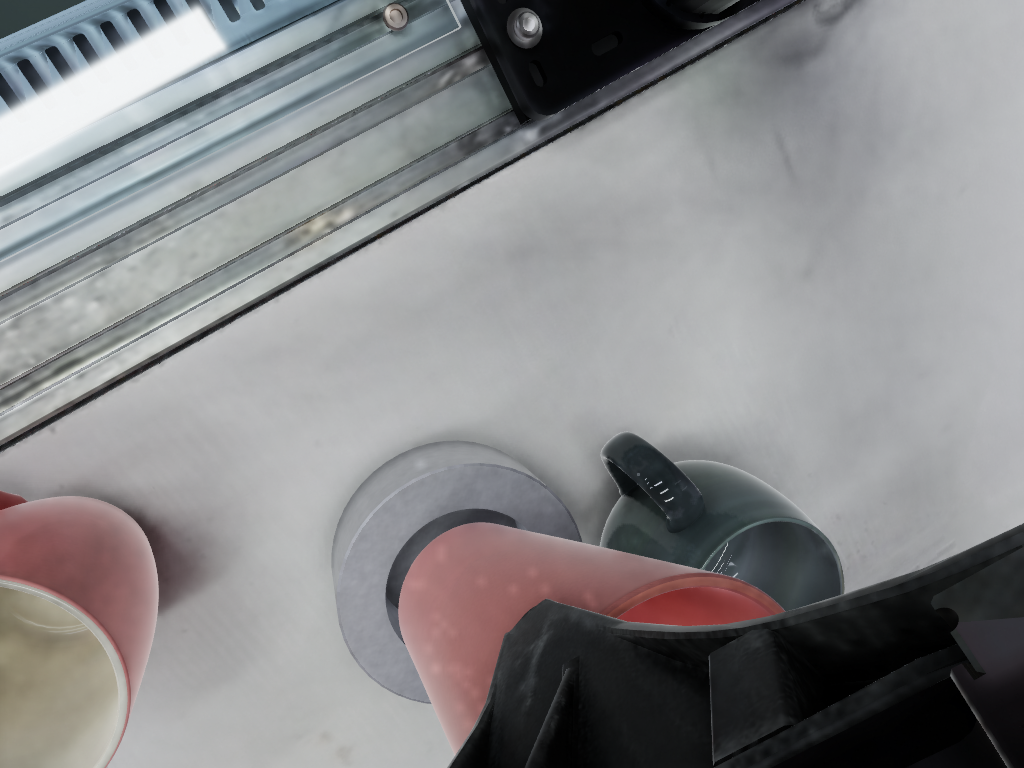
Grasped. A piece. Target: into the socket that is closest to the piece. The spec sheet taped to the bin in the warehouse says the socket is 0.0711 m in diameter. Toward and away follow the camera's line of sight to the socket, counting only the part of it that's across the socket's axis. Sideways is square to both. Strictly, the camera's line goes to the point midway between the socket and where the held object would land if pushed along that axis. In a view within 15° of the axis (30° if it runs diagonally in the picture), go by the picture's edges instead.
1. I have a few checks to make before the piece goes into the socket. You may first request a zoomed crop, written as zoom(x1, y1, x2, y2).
zoom(270, 370, 640, 740)
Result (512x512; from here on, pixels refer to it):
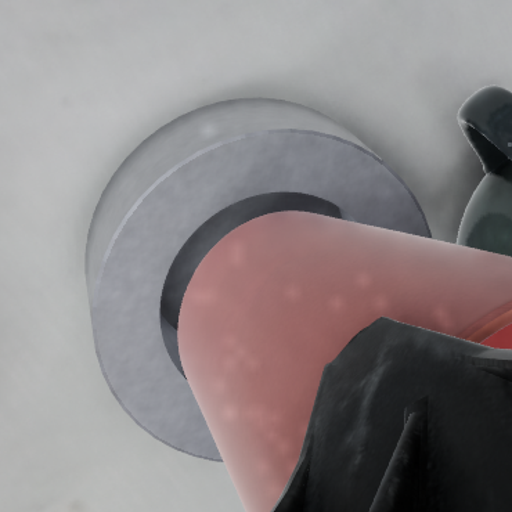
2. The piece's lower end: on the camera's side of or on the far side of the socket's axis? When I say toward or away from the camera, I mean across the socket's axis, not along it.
camera's side
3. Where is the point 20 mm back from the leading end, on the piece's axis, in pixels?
(307, 338)
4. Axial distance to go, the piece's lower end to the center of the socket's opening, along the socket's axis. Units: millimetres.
25.5 mm
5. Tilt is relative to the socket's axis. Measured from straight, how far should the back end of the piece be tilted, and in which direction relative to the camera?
4°, away from the camera
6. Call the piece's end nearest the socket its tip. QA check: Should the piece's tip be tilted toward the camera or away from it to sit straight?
The tip should be tilted 4° toward the camera.
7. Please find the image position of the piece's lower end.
(279, 316)
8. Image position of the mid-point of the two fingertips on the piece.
(417, 325)
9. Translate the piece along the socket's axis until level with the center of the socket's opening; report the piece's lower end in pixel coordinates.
(259, 279)
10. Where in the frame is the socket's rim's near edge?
(223, 208)
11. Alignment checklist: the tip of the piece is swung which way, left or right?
left
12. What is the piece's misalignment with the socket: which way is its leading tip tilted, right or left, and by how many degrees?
Left, 10 degrees
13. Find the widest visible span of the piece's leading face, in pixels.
221
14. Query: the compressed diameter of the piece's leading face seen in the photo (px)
187
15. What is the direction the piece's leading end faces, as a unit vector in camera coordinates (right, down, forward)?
[-0.42, -0.02, 0.91]
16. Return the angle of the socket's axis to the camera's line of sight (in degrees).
29
